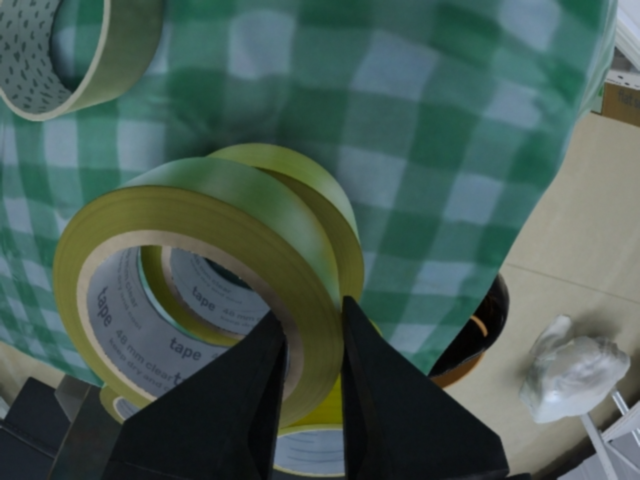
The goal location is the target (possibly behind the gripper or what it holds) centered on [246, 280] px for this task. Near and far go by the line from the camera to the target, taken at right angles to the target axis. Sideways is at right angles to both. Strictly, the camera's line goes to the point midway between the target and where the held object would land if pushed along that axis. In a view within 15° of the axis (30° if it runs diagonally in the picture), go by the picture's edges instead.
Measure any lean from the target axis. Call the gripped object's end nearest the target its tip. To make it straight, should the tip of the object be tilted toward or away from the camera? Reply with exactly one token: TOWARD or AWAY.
TOWARD
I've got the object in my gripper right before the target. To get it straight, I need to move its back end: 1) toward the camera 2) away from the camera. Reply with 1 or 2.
2
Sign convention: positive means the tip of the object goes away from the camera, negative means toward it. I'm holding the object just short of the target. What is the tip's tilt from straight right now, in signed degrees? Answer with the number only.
5
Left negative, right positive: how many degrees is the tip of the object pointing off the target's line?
3°
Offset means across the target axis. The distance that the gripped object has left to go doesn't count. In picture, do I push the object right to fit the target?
Yes
